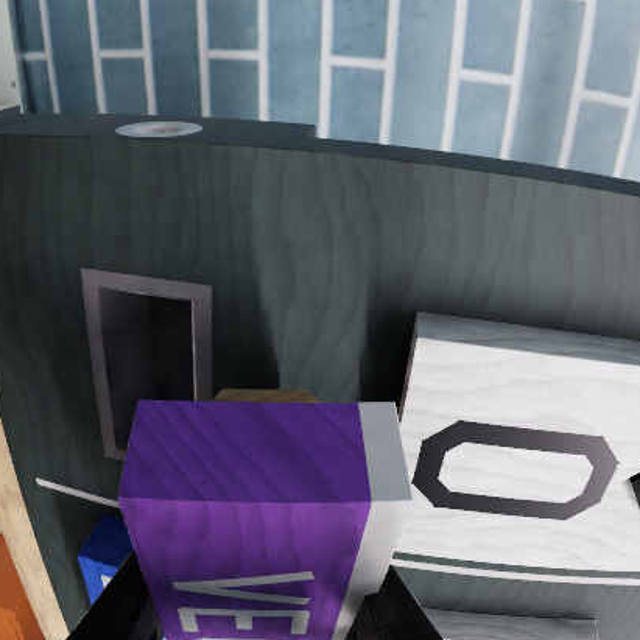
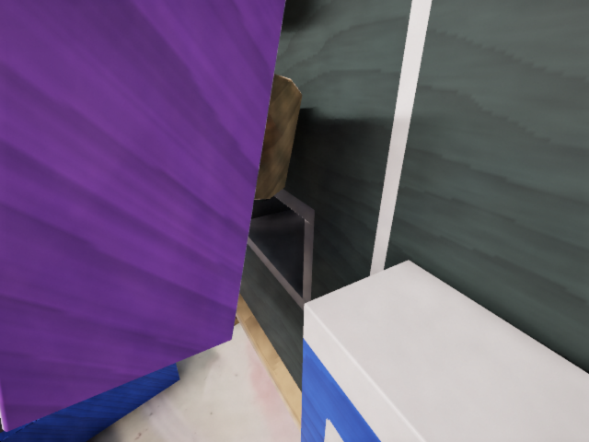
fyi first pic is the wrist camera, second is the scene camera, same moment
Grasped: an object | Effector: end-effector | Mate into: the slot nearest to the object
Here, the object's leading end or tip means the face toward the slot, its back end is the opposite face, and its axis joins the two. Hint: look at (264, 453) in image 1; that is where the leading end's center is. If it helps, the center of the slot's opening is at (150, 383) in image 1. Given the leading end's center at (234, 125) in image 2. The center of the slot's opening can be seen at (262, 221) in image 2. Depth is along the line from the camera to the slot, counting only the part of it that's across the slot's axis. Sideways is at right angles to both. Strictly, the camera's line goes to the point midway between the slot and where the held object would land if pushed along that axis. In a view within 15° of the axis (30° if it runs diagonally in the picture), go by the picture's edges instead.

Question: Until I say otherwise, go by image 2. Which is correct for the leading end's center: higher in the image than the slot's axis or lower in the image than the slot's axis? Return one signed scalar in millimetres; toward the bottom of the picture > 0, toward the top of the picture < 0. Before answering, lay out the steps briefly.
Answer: Leading end at (234, 125), slot at (262, 221)
Gap along the axis ≈ 7.7 mm
Pushed straight in, it lands at (268, 122)
Its miss has a component of 95.5 px toward the top of the picture
Scale that way ≈ 4.13 px/mm
Offset = 95.5 / 4.13 = 23.1 mm
Final answer: -23.1
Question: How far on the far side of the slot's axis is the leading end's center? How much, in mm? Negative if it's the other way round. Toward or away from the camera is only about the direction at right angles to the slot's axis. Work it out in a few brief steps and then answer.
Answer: Image 2: leading end at (234, 125), slot at (262, 221)
Image 1: leading end at (264, 453), slot at (150, 383)
Let g be the gap along the axis, d the offset away from image 2's camera, and s the offset downward in image 2
s ≈ -23.1 mm
In image 2 it looks 0.6 mm out along the axis: 0.94 g + 0.35 d + 0.05 s = 0.6
In image 1 it looks 26.3 mm across the axis (right is positive): -0.81 d - 0.59 s = 26.3
Solving: g = 7.7 mm, d = -15.6 mm
Final answer: -15.6
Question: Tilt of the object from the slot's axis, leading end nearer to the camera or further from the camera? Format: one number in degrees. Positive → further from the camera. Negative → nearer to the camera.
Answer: 15
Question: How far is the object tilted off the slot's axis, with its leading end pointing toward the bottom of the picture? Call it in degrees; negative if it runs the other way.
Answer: 9
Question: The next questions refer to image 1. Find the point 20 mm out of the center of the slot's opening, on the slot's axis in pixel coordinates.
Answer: (109, 440)
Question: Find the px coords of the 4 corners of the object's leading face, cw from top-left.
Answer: (219, 386), (312, 386), (300, 505), (227, 504)
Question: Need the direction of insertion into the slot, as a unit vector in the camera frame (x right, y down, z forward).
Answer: [0.26, -0.41, 0.88]
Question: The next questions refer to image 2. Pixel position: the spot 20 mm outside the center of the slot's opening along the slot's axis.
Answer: (187, 240)
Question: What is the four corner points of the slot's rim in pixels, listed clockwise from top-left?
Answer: (232, 165), (303, 219), (301, 295), (237, 223)
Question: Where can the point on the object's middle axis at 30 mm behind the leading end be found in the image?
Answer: (44, 96)
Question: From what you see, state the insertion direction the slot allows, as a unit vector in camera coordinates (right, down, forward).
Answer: [0.86, -0.23, 0.45]
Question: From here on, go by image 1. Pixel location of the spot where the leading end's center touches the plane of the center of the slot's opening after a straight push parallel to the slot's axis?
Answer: (273, 430)
